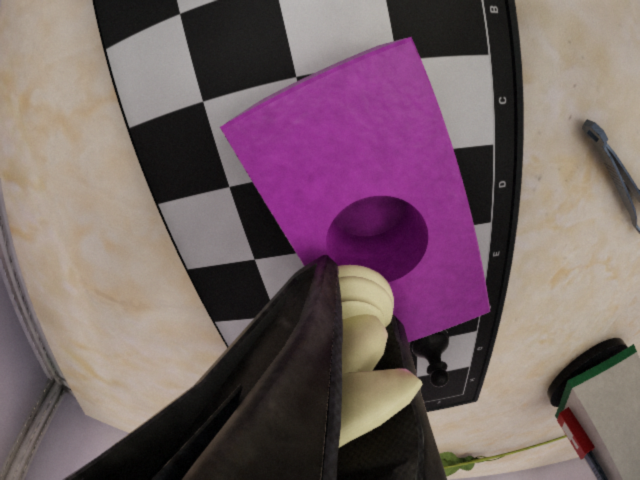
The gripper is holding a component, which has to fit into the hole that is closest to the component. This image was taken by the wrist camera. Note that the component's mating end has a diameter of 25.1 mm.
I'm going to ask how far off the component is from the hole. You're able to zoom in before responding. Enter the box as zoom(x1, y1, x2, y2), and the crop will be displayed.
zoom(150, 90, 540, 480)
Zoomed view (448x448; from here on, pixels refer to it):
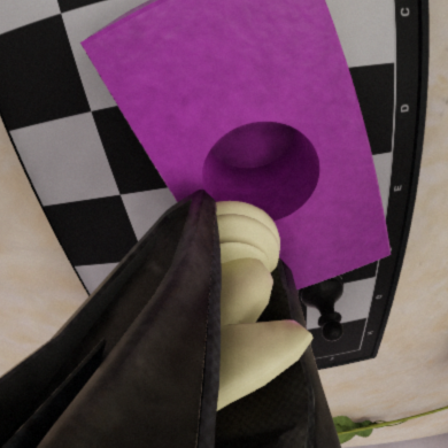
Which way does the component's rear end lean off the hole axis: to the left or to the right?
right
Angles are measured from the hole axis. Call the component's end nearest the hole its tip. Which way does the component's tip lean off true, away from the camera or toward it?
Away
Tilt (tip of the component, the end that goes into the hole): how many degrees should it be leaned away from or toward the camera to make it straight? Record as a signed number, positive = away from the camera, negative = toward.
-2°
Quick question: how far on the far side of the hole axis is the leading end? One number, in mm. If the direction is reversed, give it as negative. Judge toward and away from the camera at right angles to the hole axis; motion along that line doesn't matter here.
15.6
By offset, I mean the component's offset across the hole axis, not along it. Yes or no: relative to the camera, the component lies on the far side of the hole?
Yes
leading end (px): (226, 242)
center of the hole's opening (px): (261, 176)
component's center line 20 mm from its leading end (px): (232, 306)
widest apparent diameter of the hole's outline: 119 px
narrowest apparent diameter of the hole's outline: 100 px
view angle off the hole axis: 33°
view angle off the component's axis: 40°
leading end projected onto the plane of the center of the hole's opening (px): (225, 235)
